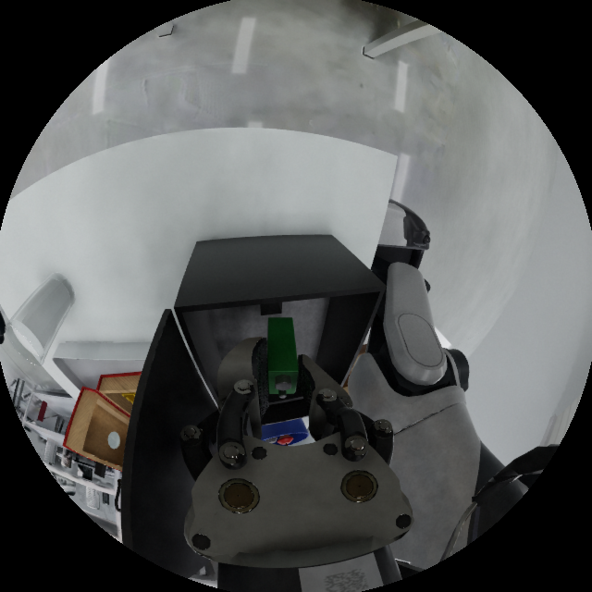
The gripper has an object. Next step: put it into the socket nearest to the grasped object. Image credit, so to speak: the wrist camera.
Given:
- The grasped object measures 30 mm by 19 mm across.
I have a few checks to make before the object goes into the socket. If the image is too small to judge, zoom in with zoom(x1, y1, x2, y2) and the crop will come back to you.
zoom(220, 270, 370, 420)
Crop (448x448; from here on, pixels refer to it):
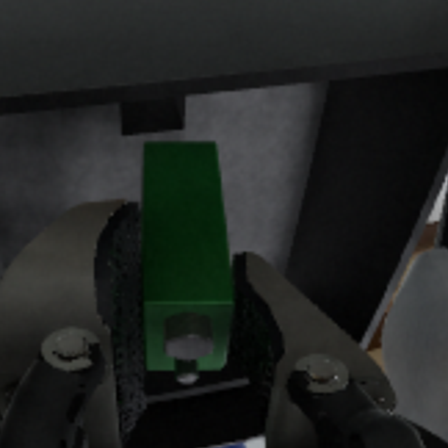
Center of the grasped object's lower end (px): (178, 180)
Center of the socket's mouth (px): (153, 94)
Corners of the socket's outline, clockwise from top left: (117, 54), (188, 48), (184, 129), (120, 136)
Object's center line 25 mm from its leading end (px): (181, 252)
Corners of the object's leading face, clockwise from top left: (142, 138), (217, 138), (210, 216), (143, 216)
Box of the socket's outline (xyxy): [117, 48, 188, 136]
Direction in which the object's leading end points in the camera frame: [-0.09, -0.58, 0.81]
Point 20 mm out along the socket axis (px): (165, 136)
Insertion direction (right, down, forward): [-0.26, -0.59, 0.76]
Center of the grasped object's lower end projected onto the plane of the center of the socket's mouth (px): (155, 98)
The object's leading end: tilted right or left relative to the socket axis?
Right
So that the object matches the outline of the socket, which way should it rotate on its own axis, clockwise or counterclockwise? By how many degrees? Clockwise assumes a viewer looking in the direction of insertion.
0.3° counterclockwise
